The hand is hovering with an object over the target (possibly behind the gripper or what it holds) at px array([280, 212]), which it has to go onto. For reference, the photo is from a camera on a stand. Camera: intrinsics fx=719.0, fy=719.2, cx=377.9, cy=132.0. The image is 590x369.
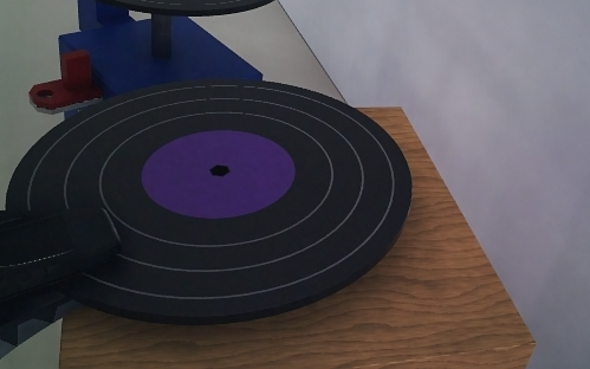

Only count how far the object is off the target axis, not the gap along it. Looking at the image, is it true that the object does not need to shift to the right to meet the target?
No
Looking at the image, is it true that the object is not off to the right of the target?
Yes
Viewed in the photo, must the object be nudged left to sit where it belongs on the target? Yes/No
No
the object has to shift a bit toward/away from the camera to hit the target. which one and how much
toward, 6 mm
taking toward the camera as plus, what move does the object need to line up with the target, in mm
+6 mm
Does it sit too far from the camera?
Yes.
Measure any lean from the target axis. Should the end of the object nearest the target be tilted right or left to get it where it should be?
left
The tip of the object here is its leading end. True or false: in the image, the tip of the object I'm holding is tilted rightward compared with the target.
True
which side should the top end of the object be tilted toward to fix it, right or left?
right
